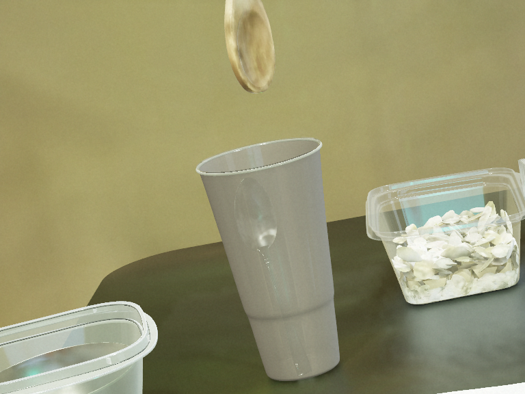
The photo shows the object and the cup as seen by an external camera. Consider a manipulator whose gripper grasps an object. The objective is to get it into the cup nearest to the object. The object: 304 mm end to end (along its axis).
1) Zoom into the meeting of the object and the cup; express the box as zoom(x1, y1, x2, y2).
zoom(190, 0, 480, 290)
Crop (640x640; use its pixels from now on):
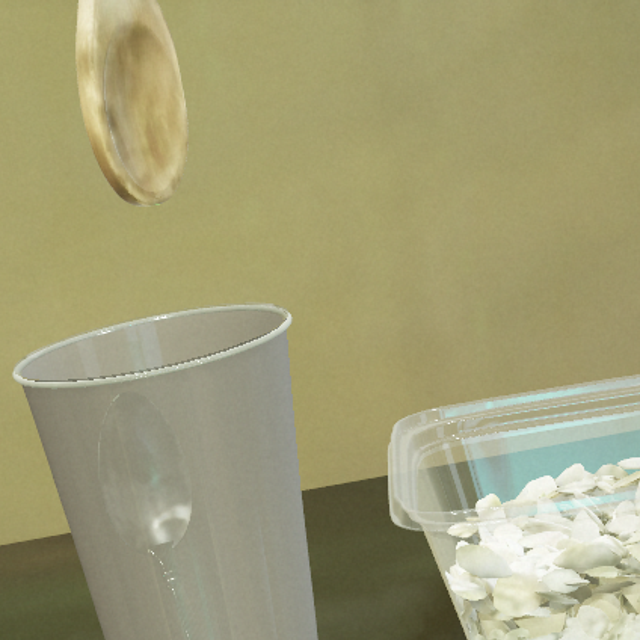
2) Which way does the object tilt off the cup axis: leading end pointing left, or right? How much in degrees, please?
left, 3 degrees
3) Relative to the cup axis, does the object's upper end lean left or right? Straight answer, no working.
right
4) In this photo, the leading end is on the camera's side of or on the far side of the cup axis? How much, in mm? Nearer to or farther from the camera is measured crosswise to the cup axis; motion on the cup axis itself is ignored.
Can't tell exactly from this view: somewhere between 16.0 mm to the camera's side and 4.0 mm to the camera's side. A closer look or another angle would help.
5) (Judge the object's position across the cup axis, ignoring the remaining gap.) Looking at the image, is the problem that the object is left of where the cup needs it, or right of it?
It's right of it.
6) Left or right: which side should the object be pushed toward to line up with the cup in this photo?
left
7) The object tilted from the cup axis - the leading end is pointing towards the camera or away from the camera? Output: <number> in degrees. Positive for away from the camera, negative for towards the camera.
-1
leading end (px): x=152, y=204
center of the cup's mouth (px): x=151, y=341
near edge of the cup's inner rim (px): x=156, y=367
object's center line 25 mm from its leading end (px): x=141, y=132
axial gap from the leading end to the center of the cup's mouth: 47.1 mm
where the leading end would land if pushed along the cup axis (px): x=180, y=338
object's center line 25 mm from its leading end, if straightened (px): x=137, y=133
